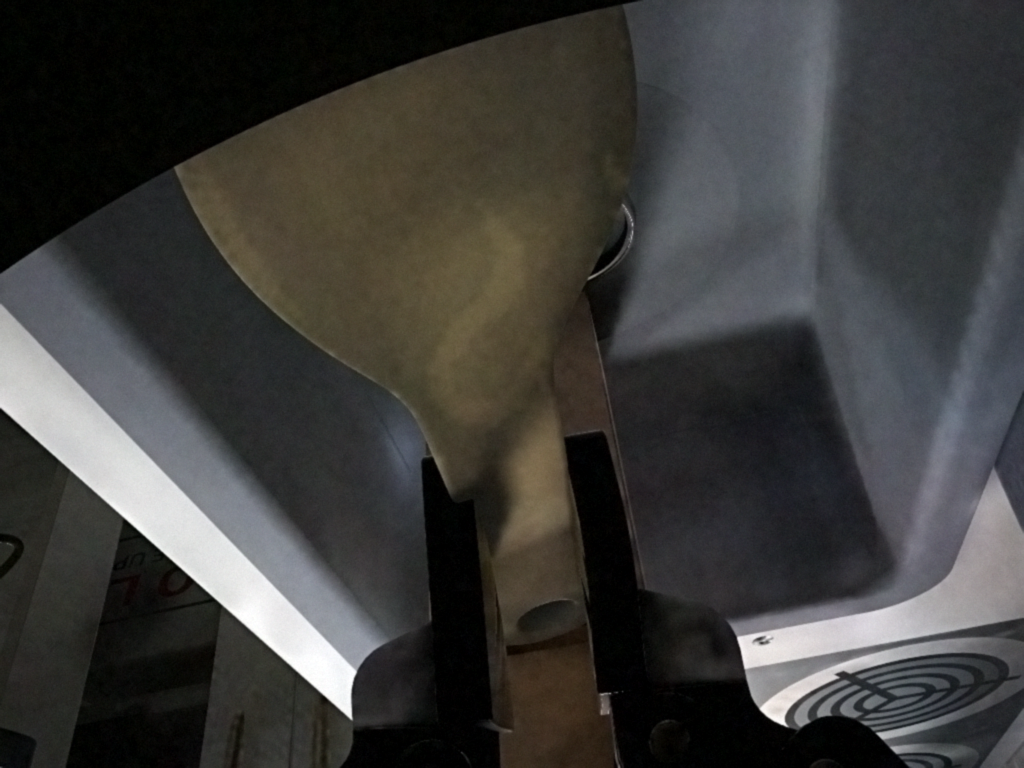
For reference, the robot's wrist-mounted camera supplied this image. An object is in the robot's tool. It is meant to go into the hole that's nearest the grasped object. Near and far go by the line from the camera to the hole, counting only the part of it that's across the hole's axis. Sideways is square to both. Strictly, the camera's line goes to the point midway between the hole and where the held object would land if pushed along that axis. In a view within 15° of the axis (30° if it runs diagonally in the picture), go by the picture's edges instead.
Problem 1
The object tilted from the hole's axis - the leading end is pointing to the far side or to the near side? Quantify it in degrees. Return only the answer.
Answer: Far side, 6°
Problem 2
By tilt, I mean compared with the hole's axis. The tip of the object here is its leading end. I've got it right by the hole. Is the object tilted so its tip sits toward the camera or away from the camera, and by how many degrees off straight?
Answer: Tip away from the camera, 6°
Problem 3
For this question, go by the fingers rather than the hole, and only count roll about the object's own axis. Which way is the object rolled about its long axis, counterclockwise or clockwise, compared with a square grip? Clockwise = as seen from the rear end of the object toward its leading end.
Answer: Counterclockwise
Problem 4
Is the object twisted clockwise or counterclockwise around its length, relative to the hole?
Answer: Counterclockwise
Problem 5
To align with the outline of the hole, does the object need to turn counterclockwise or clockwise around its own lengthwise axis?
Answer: Clockwise
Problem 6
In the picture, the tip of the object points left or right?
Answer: left
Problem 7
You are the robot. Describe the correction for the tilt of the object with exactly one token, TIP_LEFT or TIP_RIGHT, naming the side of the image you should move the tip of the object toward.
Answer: TIP_RIGHT
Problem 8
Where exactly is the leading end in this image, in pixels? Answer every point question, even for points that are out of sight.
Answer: (547, 616)
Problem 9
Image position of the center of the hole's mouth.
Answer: (535, 626)
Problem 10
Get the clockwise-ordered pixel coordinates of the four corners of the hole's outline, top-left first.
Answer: (471, 614), (595, 592), (602, 639), (473, 661)
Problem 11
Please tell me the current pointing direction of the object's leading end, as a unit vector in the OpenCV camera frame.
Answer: [0.12, 0.56, 0.82]
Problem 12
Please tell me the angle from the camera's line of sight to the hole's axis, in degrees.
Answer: 25°
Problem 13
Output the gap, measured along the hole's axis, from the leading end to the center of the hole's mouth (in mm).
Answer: 4.0 mm
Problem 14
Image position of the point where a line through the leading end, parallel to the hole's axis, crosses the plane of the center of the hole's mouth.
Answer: (551, 624)
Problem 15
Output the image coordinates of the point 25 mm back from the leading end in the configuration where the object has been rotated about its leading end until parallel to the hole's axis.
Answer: (523, 564)
